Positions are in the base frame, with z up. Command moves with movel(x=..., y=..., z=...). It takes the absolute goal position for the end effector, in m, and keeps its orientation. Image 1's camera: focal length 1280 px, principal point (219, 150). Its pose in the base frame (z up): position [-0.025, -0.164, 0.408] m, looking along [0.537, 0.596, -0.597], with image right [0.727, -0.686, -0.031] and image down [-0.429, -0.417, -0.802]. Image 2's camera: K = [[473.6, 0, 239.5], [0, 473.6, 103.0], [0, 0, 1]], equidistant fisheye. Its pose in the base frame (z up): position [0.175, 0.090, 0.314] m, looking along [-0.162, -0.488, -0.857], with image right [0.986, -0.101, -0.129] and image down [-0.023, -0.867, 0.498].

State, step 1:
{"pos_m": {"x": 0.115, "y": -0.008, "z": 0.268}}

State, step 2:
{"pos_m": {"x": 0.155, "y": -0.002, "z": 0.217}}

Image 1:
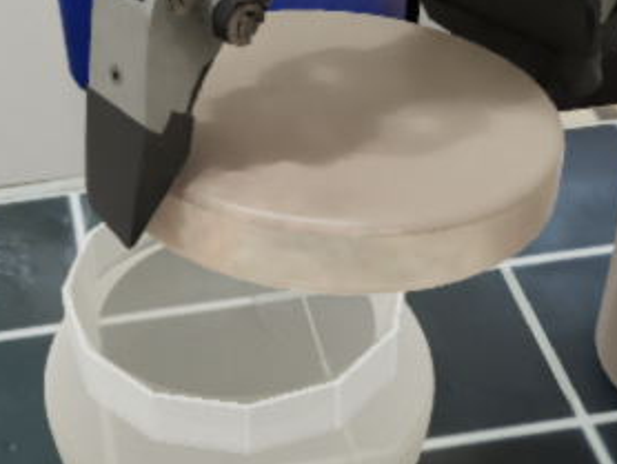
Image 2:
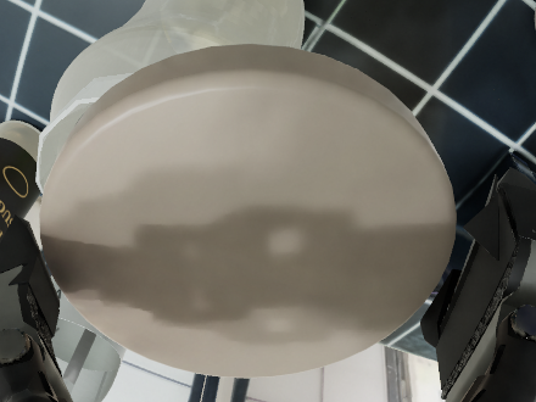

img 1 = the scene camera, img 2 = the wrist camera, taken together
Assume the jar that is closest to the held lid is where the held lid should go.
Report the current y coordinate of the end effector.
-0.002 m
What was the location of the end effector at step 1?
{"x": 0.115, "y": -0.008, "z": 0.268}
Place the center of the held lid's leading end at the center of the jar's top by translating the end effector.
movel(x=0.121, y=-0.005, z=0.205)
